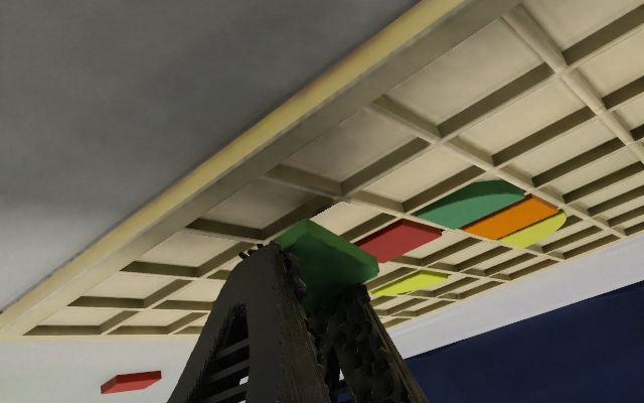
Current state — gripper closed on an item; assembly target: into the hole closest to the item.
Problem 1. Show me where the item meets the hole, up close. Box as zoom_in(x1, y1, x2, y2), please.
zoom_in(160, 70, 490, 400)
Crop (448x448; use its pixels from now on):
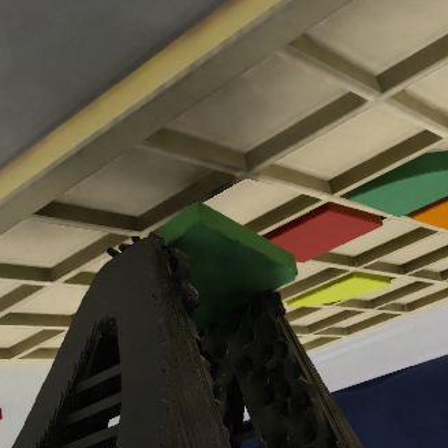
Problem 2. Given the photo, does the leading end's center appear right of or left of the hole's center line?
Right
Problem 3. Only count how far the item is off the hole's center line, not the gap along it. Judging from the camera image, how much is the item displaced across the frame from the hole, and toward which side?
8 mm toward the right
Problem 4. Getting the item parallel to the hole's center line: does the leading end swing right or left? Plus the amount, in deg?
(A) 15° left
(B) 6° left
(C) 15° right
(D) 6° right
B
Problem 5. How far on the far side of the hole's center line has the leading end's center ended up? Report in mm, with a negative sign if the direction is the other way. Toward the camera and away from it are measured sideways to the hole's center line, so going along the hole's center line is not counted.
+5
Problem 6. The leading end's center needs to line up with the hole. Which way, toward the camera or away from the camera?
Toward
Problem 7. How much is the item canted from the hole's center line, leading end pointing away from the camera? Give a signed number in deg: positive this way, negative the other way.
+18
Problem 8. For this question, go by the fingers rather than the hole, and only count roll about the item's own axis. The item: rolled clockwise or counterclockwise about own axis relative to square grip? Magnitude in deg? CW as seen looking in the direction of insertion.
Clockwise, 1°
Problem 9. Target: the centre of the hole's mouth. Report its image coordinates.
[137, 194]
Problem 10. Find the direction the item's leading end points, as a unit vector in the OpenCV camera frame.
[-0.11, -0.74, 0.67]
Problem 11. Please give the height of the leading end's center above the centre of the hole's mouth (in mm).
14 mm
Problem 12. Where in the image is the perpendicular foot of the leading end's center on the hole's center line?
[151, 264]
